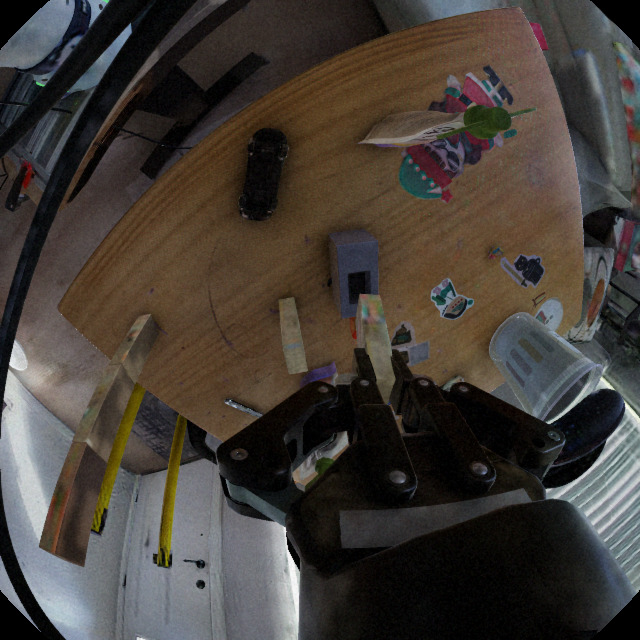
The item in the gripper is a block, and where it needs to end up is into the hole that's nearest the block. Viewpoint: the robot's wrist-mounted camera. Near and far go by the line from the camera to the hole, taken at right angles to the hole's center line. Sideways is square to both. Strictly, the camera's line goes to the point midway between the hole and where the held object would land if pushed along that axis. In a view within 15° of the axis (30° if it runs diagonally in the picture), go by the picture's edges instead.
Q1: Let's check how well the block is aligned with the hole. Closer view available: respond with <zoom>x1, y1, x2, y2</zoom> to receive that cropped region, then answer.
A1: <zoom>290, 220, 480, 410</zoom>
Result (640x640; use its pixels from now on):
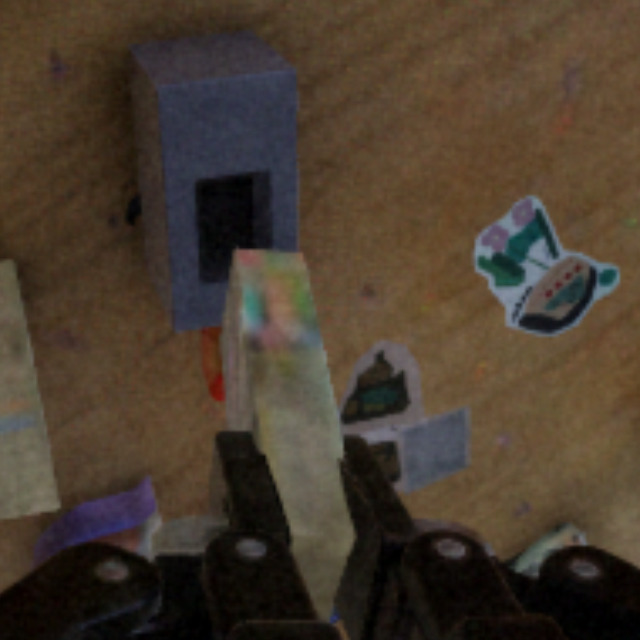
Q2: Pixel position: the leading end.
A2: (260, 296)
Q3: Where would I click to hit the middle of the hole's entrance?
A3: (234, 228)
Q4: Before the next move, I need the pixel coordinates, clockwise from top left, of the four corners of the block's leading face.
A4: (233, 247), (303, 251), (285, 342), (219, 339)
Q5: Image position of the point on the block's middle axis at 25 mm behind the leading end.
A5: (272, 374)
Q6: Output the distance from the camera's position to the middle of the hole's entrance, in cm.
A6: 23.7 cm
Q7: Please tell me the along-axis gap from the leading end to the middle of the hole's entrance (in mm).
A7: 31
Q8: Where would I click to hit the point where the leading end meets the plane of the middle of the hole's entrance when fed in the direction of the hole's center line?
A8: (222, 233)
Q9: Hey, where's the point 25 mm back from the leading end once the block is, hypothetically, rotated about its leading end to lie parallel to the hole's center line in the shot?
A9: (298, 360)
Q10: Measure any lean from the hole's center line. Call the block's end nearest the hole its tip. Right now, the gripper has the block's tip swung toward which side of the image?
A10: Right
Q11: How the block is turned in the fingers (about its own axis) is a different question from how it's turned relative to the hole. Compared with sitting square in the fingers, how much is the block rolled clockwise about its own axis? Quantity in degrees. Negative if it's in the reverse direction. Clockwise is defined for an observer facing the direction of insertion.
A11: 0
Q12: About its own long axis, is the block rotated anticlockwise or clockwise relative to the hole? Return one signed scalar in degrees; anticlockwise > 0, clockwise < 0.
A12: -8
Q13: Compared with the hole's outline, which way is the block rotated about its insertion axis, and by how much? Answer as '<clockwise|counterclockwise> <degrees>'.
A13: clockwise 8
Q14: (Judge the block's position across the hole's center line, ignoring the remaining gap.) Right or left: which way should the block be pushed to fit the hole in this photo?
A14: It should be pushed to the right.
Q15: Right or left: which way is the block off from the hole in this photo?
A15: It's off to the left.
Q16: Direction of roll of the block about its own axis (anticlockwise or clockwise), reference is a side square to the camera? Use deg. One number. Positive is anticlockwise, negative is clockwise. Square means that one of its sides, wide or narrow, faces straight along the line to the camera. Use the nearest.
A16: -15
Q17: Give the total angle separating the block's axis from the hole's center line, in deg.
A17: 13
